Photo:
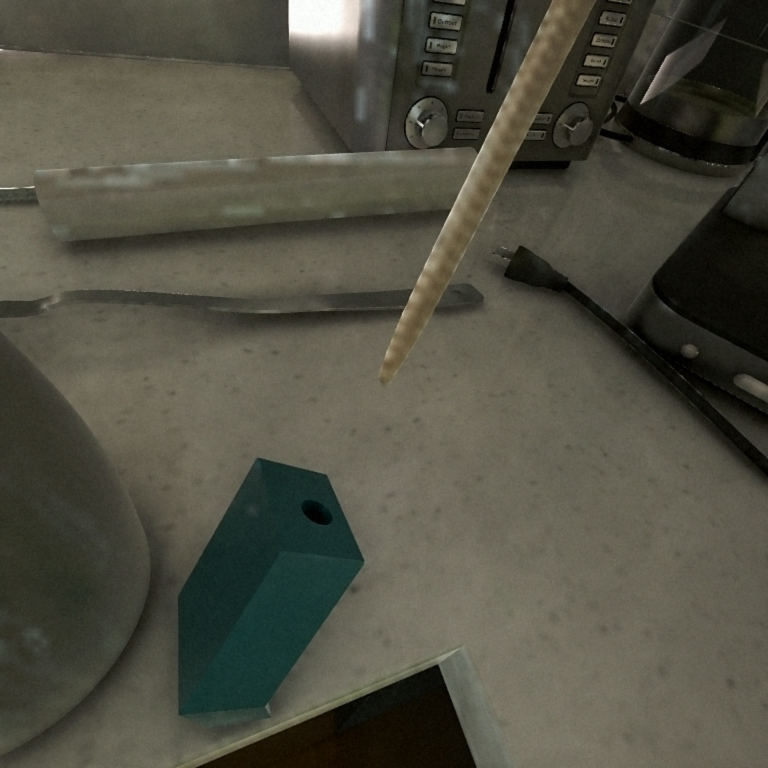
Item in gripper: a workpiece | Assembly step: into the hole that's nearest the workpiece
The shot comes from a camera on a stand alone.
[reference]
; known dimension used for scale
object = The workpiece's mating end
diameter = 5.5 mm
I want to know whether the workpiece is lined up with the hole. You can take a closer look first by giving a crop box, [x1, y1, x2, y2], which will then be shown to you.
[160, 290, 490, 620]
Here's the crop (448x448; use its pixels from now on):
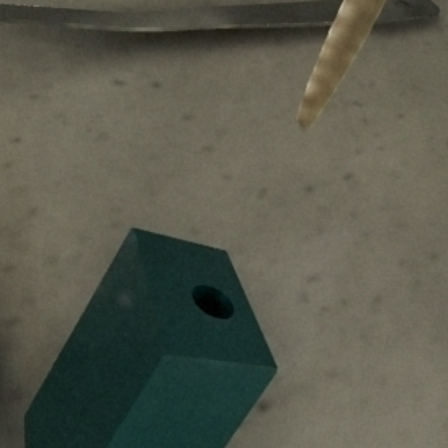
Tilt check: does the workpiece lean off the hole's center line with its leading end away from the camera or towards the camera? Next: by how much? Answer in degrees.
9° away
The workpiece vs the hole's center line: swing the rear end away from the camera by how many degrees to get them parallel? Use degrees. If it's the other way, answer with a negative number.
9
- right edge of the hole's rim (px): (233, 314)
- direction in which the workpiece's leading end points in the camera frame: [-0.42, 0.83, 0.38]
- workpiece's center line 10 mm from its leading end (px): (330, 69)
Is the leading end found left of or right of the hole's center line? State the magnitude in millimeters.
3.0 mm left
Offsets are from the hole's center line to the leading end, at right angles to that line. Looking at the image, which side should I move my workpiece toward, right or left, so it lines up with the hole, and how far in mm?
Right, 3.0 mm
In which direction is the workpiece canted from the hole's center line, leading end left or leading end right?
right
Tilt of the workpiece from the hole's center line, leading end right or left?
right
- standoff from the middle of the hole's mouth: 33.9 mm
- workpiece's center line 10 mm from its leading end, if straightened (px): (336, 70)
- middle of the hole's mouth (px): (213, 301)
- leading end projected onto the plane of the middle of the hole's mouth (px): (197, 292)
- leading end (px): (302, 125)
